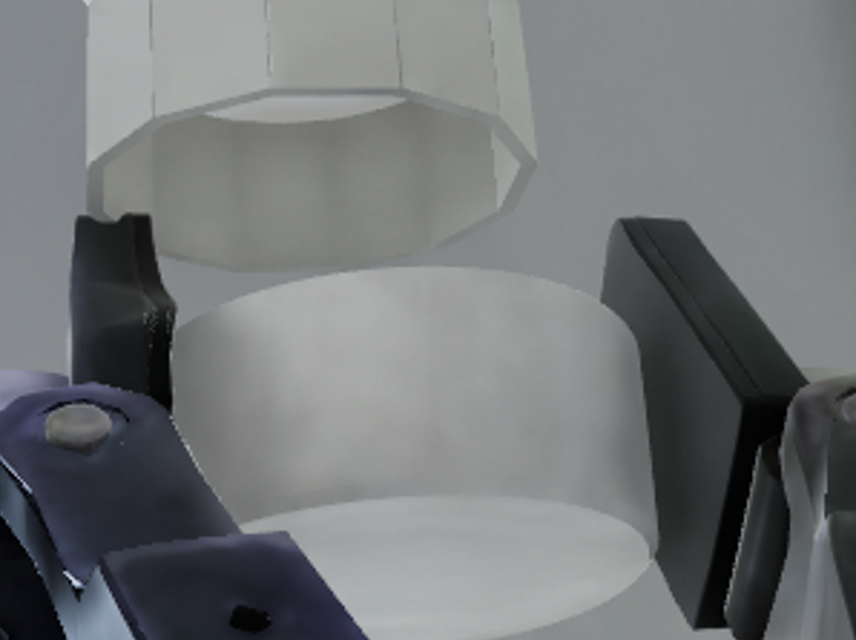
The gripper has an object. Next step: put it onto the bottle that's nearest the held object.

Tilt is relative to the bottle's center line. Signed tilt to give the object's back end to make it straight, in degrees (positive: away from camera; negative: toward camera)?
+6°
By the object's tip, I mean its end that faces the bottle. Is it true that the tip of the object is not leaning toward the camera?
Yes
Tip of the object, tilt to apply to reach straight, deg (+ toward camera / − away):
6°
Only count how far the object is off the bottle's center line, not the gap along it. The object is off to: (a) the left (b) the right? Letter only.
b
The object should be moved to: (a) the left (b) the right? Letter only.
a
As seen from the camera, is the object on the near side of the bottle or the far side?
far
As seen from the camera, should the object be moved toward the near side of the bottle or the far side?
near
